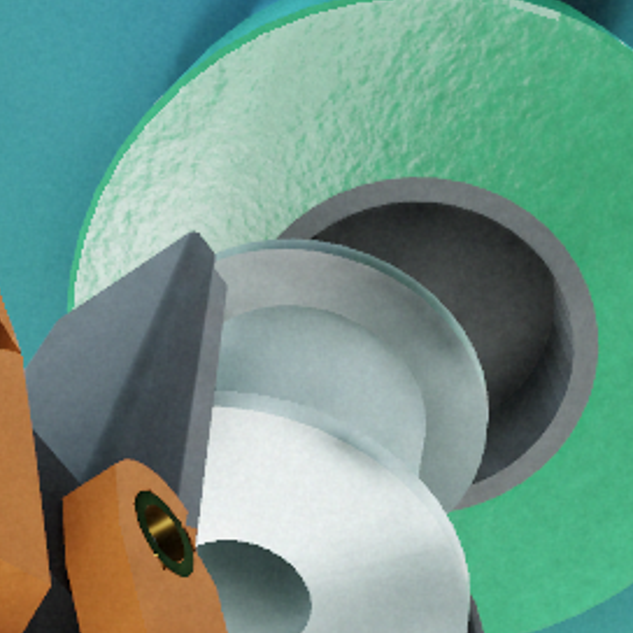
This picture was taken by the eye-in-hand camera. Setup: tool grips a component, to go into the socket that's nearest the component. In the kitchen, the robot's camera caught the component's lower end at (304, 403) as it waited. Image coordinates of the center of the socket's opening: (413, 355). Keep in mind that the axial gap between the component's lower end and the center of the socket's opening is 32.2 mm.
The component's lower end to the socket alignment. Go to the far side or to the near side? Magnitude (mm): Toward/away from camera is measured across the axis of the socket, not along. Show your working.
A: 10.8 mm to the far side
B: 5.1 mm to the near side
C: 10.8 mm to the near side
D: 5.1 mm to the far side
Leading end at (304, 403), socket at (413, 355)
Gap along the axis ≈ 32.2 mm
Pushed straight in, it lands at (316, 322)
Its miss has a component of 29.1 px to the near side
Scale that way ≈ 5.76 px/mm
Offset = 29.1 / 5.76 = 5.1 mm
=> D
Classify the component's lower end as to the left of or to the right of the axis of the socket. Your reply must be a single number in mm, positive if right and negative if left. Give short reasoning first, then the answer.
Leading end at (304, 403), socket at (413, 355)
Gap along the axis ≈ 32.2 mm
Pushed straight in, it lands at (316, 322)
Its miss has a component of 98.1 px left
Scale that way ≈ 6.19 px/mm
Offset = 98.1 / 6.19 = 15.8 mm
=> -15.8
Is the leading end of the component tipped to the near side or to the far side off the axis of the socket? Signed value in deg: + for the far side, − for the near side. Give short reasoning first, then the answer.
If it were straight, the component would be seen about 24° from end-on
It's seen about 34° from end-on
Its rear end leans 34 - 24 = 10° to the far side, so its leading end points to the near side
=> -10
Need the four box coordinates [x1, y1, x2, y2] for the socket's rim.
[256, 202, 573, 494]
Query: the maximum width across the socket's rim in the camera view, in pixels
317
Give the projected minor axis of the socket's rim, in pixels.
292
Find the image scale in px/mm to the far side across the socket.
5.7
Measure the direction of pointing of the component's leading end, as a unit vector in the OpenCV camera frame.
[0.20, -0.50, 0.84]
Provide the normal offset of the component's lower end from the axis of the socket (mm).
16.6
